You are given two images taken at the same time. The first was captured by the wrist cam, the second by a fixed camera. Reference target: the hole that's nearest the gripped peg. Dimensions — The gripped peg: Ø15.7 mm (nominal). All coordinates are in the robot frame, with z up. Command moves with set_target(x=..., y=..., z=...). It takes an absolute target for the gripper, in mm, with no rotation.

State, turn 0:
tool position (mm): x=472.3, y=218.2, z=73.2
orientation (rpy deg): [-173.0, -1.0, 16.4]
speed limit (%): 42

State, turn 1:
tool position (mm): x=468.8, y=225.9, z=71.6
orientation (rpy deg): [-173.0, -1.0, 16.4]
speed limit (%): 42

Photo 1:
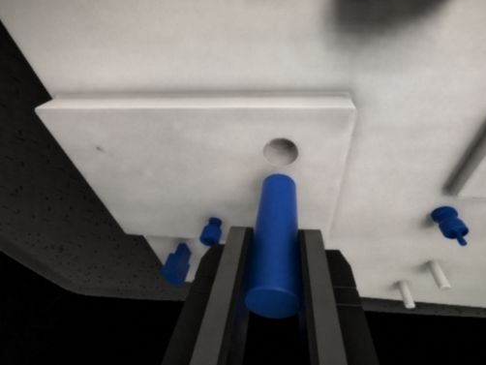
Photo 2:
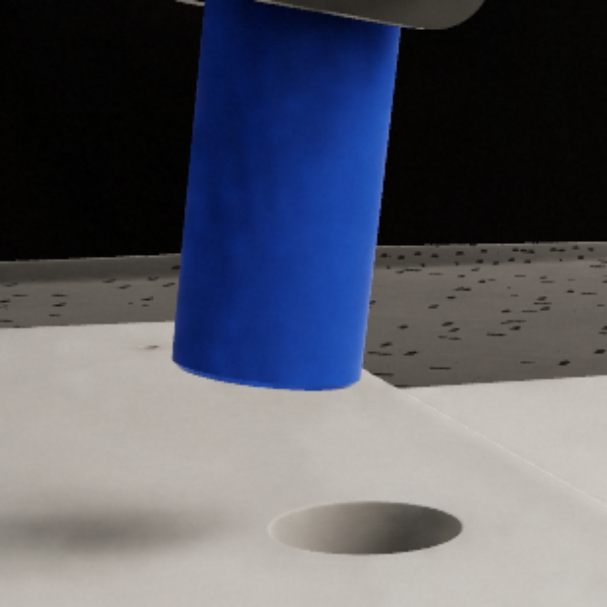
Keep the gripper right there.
set_target(x=468.8, y=225.9, z=71.6)
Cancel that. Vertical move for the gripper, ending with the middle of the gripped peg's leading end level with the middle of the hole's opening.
set_target(x=468.8, y=225.9, z=57.3)
